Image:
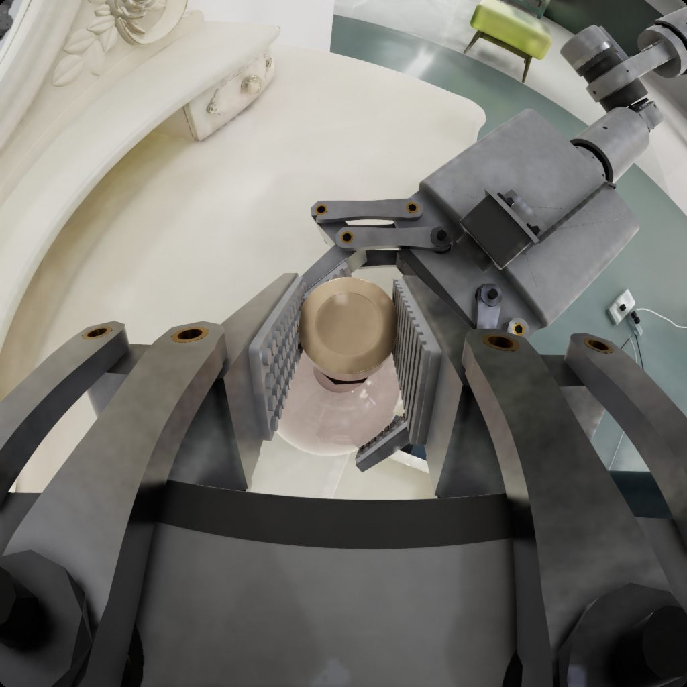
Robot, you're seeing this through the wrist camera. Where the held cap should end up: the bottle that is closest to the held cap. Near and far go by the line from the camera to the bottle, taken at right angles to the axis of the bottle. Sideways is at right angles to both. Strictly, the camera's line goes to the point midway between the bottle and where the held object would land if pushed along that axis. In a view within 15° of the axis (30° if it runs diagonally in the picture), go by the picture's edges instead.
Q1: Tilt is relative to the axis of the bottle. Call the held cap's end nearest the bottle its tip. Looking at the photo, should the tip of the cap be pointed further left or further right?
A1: It should be pointed further left.
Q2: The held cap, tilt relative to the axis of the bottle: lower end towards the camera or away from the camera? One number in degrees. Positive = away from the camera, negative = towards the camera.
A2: 3.8
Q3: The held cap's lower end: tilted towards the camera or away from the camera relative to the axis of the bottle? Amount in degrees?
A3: away, 3.8°
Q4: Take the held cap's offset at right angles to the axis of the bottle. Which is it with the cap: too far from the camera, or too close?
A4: Too far from the camera, 3 mm.
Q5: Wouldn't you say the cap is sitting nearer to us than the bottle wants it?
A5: No
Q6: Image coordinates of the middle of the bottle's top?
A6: [347, 350]
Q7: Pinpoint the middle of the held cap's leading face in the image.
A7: [348, 336]
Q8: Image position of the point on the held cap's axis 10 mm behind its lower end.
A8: [348, 327]
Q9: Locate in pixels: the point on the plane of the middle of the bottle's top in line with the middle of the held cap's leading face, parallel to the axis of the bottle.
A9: [347, 340]
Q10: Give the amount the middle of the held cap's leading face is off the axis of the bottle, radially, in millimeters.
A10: 4 mm
